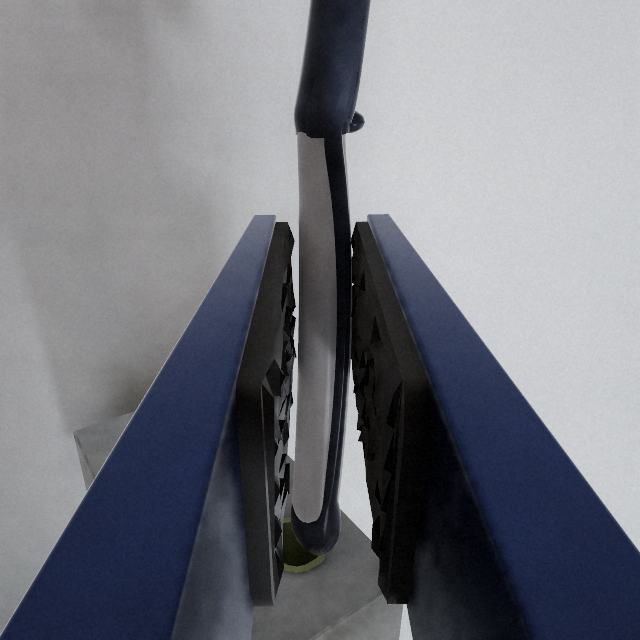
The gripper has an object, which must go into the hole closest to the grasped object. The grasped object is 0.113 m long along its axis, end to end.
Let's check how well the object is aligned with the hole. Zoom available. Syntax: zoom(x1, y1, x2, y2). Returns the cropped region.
zoom(100, 290, 450, 640)
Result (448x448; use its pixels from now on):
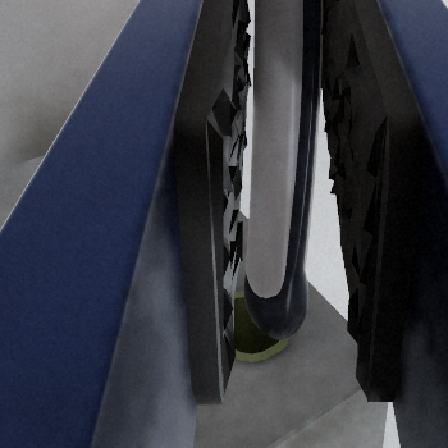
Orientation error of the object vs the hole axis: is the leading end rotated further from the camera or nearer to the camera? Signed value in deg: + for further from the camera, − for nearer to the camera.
+0.7
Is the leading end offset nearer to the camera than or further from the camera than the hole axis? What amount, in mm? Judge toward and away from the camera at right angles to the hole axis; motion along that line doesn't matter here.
8.0 mm nearer
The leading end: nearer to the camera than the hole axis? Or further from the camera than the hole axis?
nearer
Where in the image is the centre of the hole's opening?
(250, 323)
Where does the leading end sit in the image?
(275, 319)
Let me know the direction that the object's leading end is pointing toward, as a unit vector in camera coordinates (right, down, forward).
[-0.02, 0.90, 0.44]
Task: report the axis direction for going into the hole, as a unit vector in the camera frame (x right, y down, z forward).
[-0.01, 0.90, 0.43]
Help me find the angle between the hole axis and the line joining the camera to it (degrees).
41.7
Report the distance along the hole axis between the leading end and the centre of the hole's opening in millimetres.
9.7 mm
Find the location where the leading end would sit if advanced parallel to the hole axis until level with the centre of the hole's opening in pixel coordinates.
(275, 361)
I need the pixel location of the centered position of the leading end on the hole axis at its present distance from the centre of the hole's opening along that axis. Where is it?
(249, 282)
